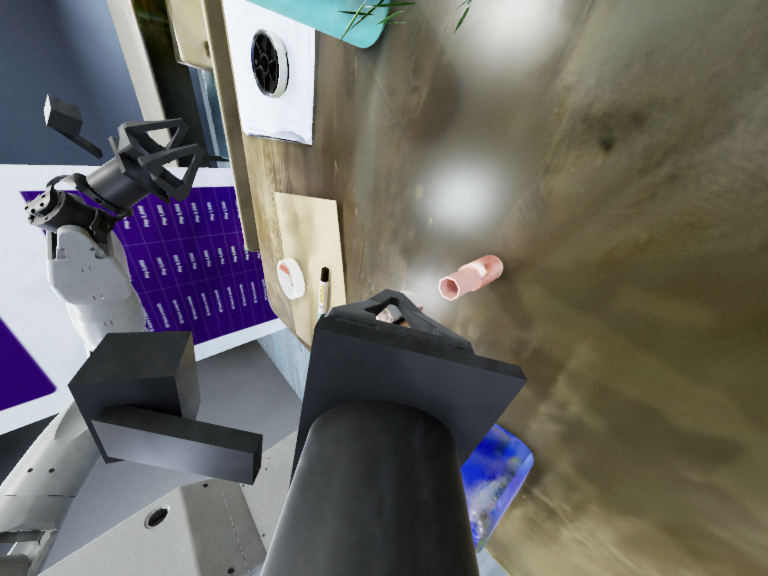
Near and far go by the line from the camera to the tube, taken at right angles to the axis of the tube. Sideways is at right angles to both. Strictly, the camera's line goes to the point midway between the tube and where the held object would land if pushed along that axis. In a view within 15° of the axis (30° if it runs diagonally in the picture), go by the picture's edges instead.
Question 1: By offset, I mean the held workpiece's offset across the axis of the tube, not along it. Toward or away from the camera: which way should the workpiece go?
Toward the camera

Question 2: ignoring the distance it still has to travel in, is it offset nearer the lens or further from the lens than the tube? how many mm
further from the lens, 14 mm

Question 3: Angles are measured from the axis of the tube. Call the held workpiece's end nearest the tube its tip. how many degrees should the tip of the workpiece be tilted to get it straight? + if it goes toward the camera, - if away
+7.5°

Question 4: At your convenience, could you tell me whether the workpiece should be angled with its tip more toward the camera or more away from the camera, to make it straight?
Toward
